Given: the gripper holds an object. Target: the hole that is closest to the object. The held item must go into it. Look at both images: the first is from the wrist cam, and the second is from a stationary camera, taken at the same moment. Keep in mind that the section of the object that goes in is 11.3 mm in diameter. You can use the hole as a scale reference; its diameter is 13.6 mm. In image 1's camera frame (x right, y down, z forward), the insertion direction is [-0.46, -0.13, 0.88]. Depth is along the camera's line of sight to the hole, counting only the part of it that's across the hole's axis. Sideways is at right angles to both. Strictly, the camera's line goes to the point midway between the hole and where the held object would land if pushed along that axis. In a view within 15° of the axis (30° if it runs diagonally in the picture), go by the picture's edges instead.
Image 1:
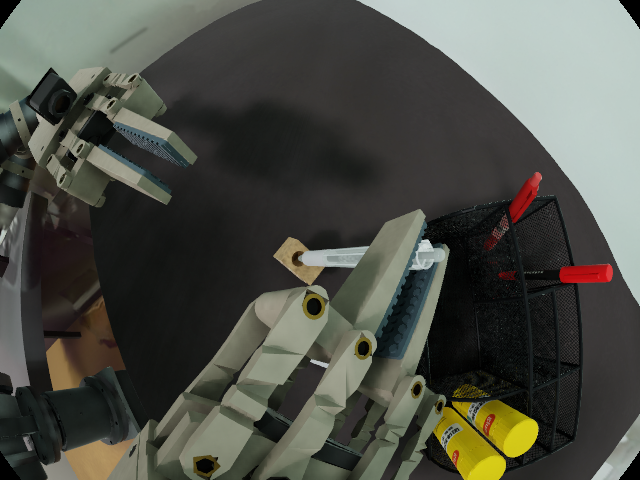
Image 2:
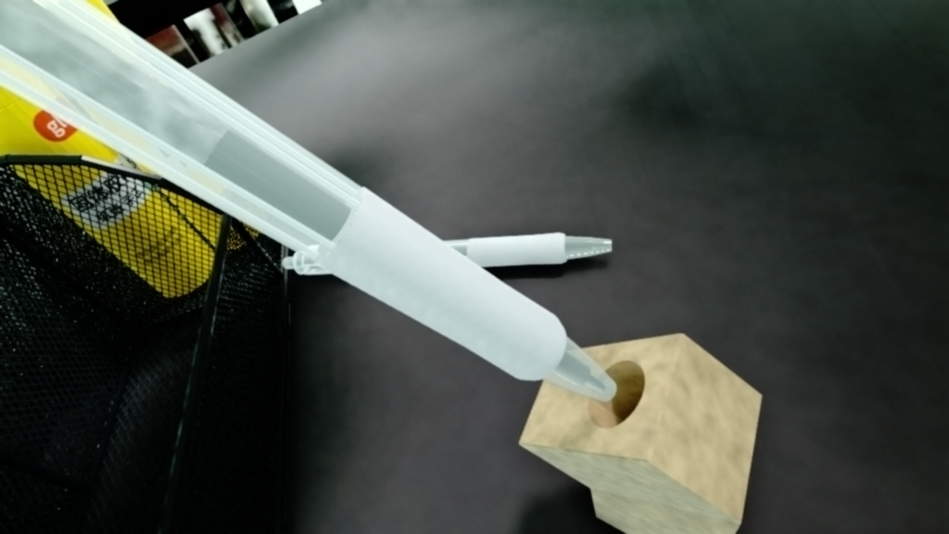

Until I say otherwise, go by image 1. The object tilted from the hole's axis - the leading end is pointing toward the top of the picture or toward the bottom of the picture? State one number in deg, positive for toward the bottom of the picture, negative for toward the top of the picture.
9
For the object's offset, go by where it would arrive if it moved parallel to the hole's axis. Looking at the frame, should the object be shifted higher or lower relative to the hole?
Lower
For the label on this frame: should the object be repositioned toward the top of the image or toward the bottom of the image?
Bottom
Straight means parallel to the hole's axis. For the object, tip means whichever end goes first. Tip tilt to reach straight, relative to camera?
7° toward the camera.
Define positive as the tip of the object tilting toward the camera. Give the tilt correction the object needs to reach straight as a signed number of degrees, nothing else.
7
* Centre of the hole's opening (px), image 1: [299, 258]
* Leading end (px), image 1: [300, 258]
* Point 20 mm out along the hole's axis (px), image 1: [309, 263]
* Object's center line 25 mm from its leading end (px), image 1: [312, 258]
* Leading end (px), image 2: [606, 390]
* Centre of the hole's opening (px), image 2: [614, 393]
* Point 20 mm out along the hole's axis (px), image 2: [531, 335]
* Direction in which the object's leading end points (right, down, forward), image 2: [0.75, 0.50, 0.44]
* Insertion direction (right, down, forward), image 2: [0.79, 0.56, 0.25]
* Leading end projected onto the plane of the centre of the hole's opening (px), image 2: [615, 396]
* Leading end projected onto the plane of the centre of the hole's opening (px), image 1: [299, 257]
